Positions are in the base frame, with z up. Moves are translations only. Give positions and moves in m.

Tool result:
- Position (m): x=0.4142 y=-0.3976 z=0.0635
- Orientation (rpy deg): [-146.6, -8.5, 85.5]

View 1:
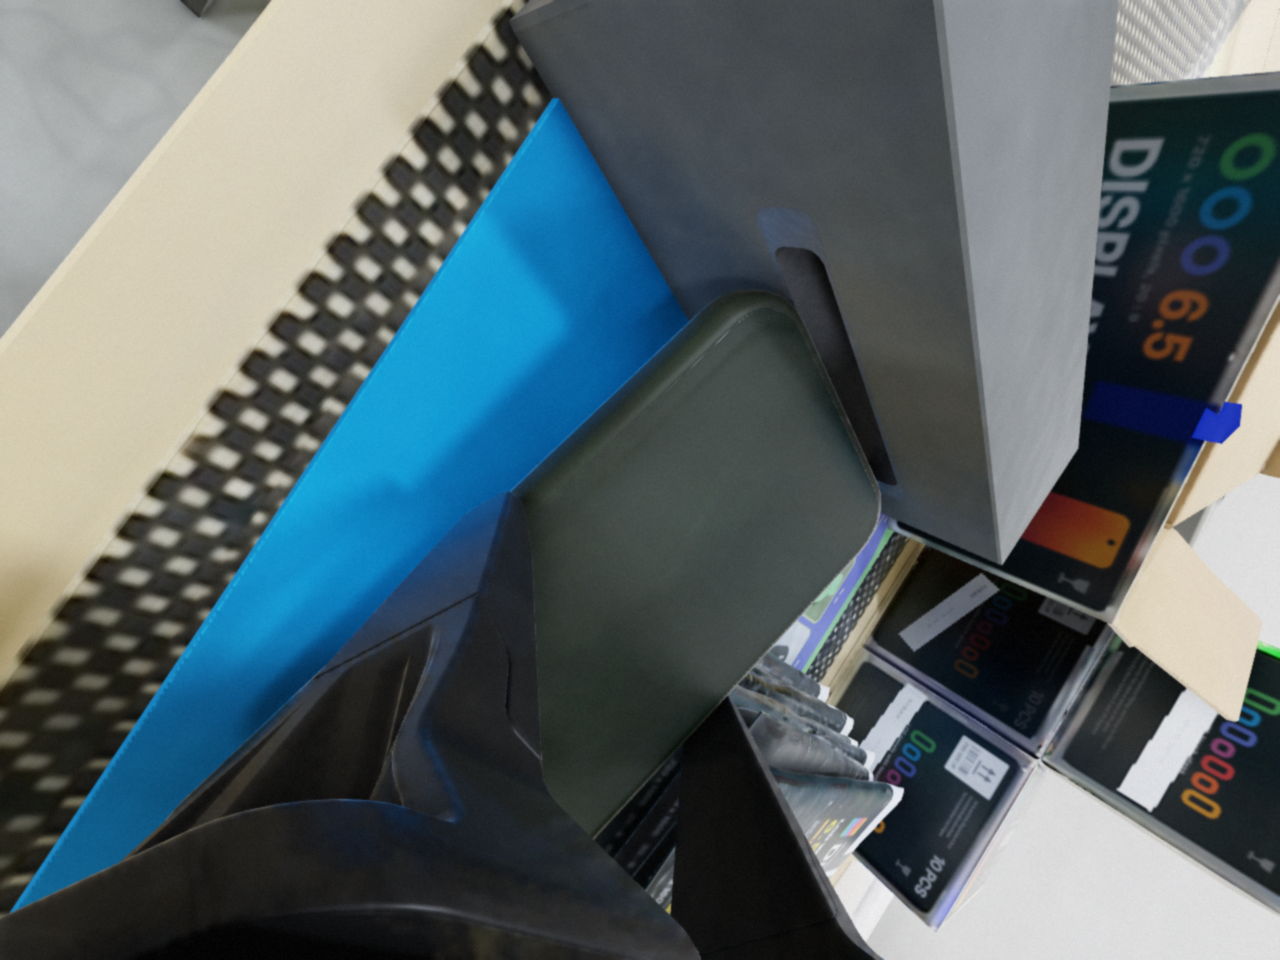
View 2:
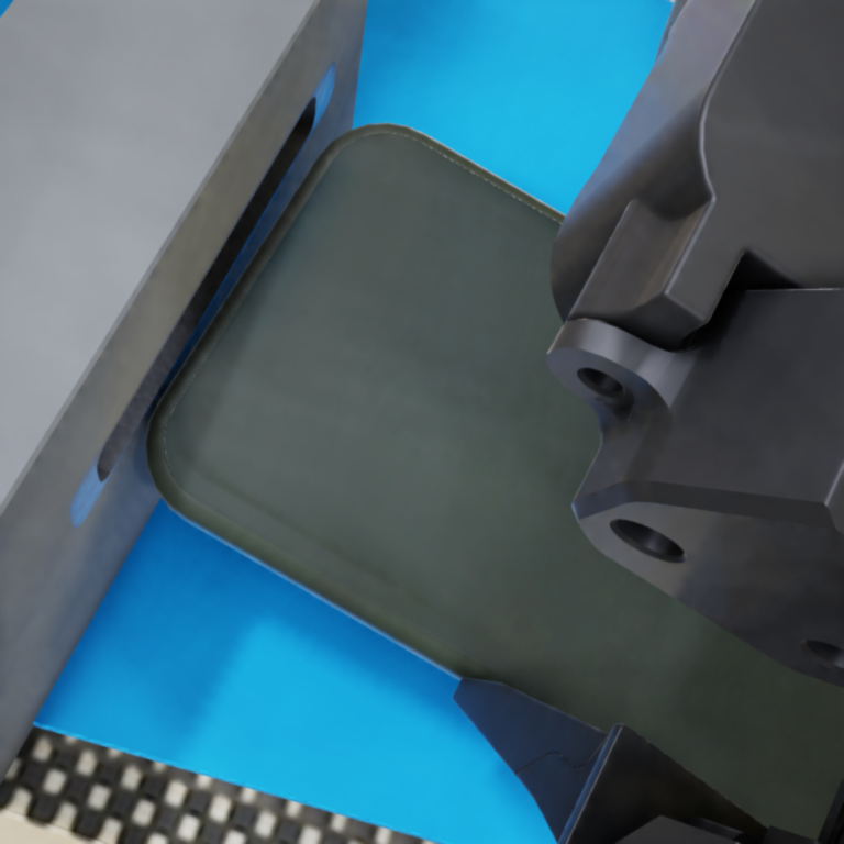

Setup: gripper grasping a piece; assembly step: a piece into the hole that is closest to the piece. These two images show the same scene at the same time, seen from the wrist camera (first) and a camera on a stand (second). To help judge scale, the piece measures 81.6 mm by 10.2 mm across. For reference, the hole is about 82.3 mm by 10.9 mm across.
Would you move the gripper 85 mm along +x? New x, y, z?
x=0.4992 y=-0.3976 z=0.0635
